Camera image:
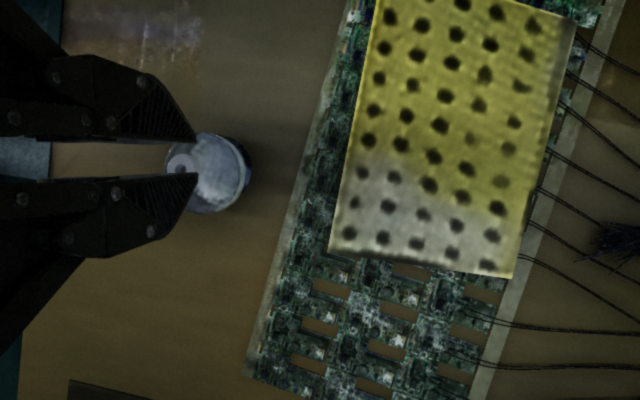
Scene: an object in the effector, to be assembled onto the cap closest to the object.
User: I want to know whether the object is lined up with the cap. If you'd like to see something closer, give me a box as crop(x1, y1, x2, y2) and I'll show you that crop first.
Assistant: crop(130, 40, 330, 240)
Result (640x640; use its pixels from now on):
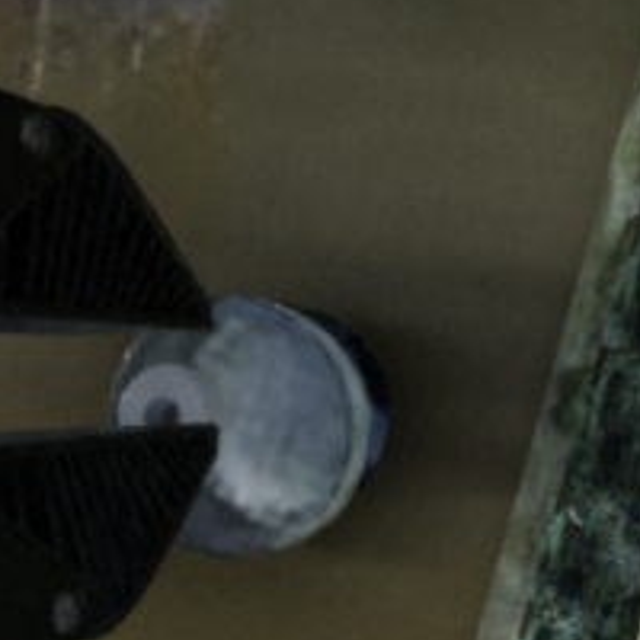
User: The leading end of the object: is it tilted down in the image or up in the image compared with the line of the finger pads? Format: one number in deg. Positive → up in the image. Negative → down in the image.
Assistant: -7
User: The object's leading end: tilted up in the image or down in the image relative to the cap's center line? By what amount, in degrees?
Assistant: 5 degrees down
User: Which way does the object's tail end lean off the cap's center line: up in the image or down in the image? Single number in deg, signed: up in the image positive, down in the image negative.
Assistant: 5
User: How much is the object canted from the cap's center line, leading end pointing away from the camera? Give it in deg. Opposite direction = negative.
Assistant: -3
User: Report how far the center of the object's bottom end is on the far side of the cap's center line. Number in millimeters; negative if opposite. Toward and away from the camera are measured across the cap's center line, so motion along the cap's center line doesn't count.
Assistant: -7.5
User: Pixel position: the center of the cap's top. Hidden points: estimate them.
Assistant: (225, 427)
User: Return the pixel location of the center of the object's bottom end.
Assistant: (179, 420)
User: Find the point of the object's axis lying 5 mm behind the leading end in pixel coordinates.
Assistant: (162, 416)
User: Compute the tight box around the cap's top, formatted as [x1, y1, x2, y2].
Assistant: [104, 296, 350, 558]
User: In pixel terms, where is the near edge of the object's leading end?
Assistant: (228, 420)
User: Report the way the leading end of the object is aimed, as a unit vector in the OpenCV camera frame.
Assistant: [0.20, 0.03, 0.98]
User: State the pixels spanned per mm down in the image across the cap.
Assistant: 5.7
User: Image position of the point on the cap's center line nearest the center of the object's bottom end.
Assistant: (133, 426)
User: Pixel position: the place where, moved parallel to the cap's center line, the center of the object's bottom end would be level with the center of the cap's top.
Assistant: (266, 421)
